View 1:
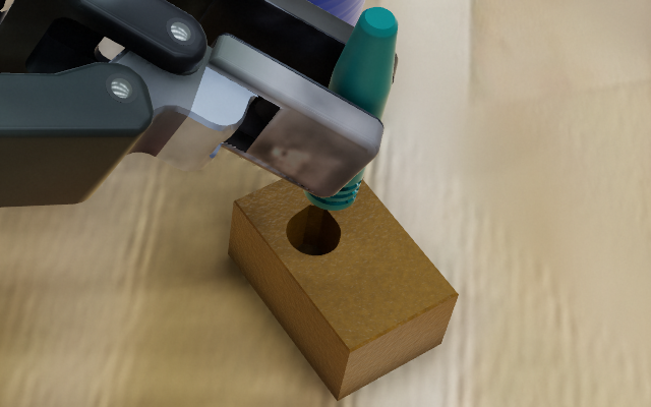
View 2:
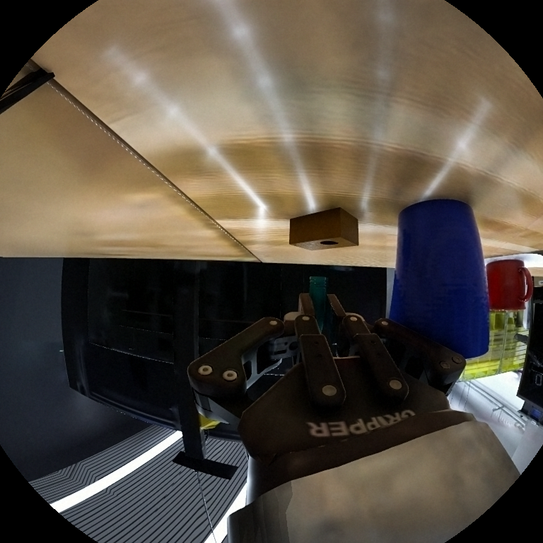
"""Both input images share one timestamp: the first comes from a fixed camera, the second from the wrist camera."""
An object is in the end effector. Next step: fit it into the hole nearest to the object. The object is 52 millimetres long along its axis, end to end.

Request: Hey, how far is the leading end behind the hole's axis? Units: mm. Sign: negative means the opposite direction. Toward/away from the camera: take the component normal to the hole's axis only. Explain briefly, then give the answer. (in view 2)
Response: View 2: leading end at (318, 276), hole at (329, 242)
View 1: leading end at (330, 186), hole at (314, 229)
Let g be the gap along the axis, d the offset away from view 2's camera, and s the offset to the right in view 2
s ≈ -7.4 mm
In view 2 it looks 25.2 mm out along the axis: 0.97 g + 0.23 d + 0.01 s = 25.2
In view 1 it looks 1.7 mm across the axis (right is positive): 0.98 d - 0.18 s = 1.7
Solving: g = 26.0 mm, d = 0.4 mm
Answer: 0.4
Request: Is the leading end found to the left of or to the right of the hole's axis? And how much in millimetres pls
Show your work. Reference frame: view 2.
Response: Leading end at (318, 276), hole at (329, 242)
Gap along the axis ≈ 25.8 mm
Pushed straight in, it lands at (319, 242)
Its miss has a component of 9.6 px to the left
Scale that way ≈ 1.3 px/mm
Offset = 9.6 / 1.3 = 7.4 mm
Answer: 7.4 mm left
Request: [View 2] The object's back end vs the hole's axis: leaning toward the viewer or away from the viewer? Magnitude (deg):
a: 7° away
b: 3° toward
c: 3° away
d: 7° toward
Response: c
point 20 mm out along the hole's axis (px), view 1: (324, 176)
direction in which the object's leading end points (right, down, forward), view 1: [-0.18, 0.59, 0.79]
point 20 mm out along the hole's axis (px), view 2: (328, 269)
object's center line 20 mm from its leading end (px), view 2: (317, 303)
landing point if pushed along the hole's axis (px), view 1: (316, 256)
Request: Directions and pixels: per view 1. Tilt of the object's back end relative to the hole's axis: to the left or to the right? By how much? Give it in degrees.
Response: 3° right
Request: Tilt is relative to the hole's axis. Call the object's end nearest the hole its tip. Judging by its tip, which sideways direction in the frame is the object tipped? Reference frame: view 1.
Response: Left
